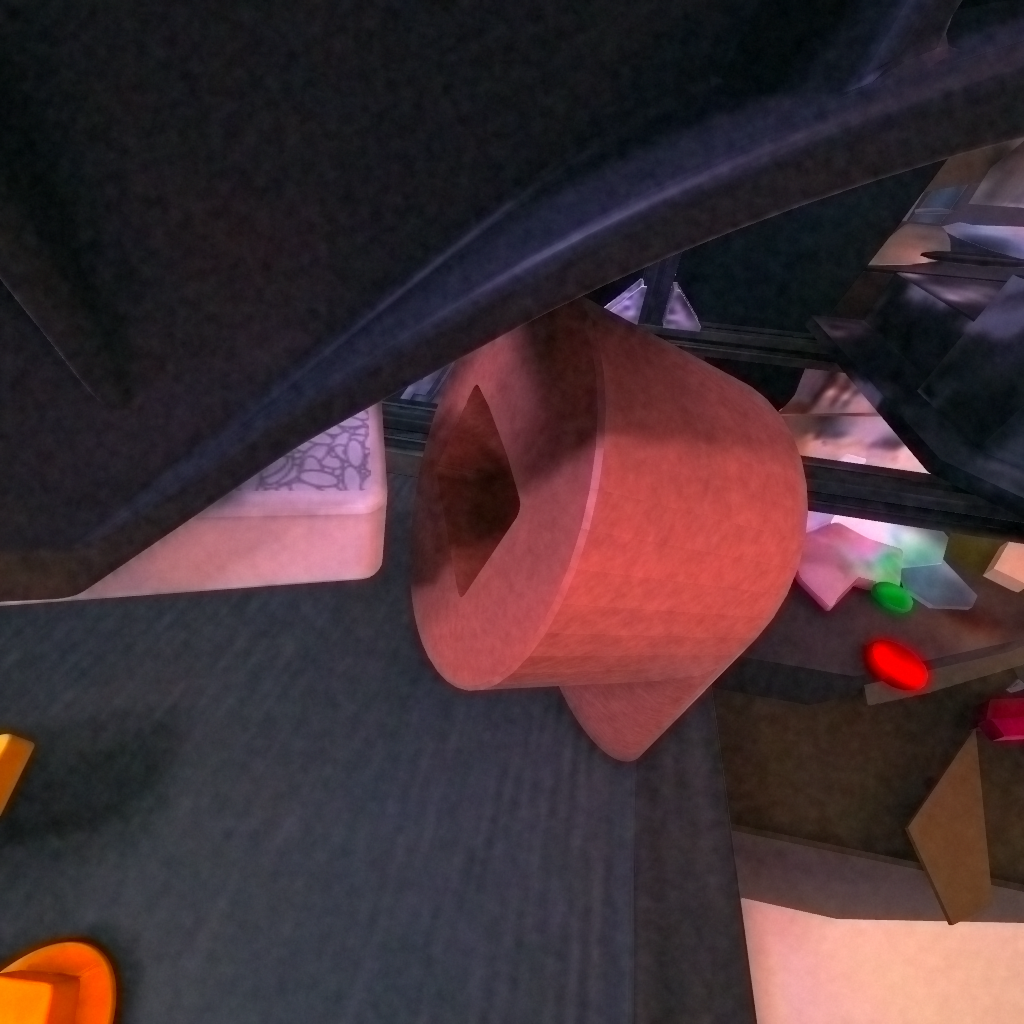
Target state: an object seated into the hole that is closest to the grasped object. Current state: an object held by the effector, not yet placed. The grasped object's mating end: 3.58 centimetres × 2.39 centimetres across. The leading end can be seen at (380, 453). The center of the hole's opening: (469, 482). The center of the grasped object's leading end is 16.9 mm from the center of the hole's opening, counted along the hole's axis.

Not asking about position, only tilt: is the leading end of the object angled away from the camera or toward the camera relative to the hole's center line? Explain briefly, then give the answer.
If it were straight, the object would be seen about 80° from end-on
It's seen about 87° from end-on
Its tail end leans 87 - 80 = 7° away from the camera, so its leading end points toward the camera
Answer: toward

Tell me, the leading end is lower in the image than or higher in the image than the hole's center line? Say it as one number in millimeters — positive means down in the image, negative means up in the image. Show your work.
Leading end at (380, 453), hole at (469, 482)
Gap along the axis ≈ 16.9 mm
Pushed straight in, it lands at (472, 474)
Its miss has a component of 8.3 px up in the image
Scale that way ≈ 5.34 px/mm
Offset = 8.3 / 5.34 = 1.6 mm
Answer: -1.6

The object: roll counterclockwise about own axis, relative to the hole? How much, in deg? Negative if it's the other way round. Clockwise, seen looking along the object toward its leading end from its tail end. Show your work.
Across its leading end, its midline runs from (376, 383) to (387, 544)
Matched to the hole, that would run from (375, 398) to (388, 530)
So it's rolled about 12° clockwise
Answer: -12

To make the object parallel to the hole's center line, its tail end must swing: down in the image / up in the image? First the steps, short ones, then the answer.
Leading end at (380, 453)
10 mm back along its center line: (314, 452)
If it were straight, that would be at (315, 438)
The difference has a component of 13.3 px down in the image
At about 6.39 px/mm, that's 13.3 / 6.39 = 2.1 mm
Its tail end leans asin(2.1 / 10) = 12° that way, so its leading end points up in the image
Answer: up

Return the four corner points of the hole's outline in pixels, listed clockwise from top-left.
(478, 377), (525, 504), (459, 601), (435, 469)

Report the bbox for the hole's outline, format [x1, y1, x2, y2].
[435, 377, 525, 601]

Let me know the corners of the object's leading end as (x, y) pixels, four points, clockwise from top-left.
(377, 328), (391, 499), (384, 577), (374, 426)

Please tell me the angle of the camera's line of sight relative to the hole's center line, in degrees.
68

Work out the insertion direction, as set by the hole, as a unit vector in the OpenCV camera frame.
[0.86, 0.16, 0.48]

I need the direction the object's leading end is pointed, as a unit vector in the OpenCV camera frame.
[0.94, -0.03, 0.35]

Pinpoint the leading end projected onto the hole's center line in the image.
(378, 462)
